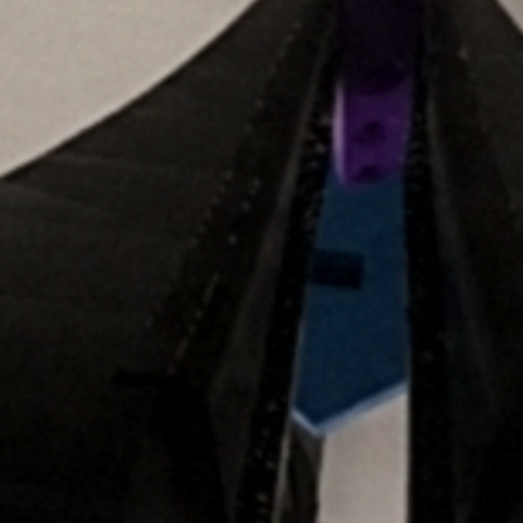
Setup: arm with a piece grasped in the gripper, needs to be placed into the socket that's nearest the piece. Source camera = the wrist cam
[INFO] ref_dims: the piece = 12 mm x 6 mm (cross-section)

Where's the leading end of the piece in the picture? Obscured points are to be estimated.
[367, 170]
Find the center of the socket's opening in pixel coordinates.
[332, 268]
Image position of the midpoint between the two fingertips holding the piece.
[376, 31]
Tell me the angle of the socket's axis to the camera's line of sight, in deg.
16
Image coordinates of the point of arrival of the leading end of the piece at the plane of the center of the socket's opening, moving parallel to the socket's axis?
[366, 228]
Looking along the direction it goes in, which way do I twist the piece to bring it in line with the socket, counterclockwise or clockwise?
Twist it 24° clockwise.
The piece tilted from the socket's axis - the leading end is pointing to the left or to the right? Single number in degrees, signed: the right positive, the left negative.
-1
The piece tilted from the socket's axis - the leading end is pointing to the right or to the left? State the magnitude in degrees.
1° left
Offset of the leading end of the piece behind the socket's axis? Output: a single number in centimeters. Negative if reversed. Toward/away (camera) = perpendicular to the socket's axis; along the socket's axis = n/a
0.89
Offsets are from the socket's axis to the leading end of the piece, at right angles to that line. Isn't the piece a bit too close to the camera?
No
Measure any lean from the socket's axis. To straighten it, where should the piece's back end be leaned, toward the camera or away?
It should be leaned away from the camera.
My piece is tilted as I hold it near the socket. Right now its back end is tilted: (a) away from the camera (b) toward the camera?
b
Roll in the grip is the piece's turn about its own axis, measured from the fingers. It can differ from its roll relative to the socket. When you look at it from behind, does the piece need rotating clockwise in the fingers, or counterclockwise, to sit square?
clockwise
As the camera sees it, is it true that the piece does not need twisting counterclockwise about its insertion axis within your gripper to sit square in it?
Yes
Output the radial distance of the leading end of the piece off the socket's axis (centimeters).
1.23
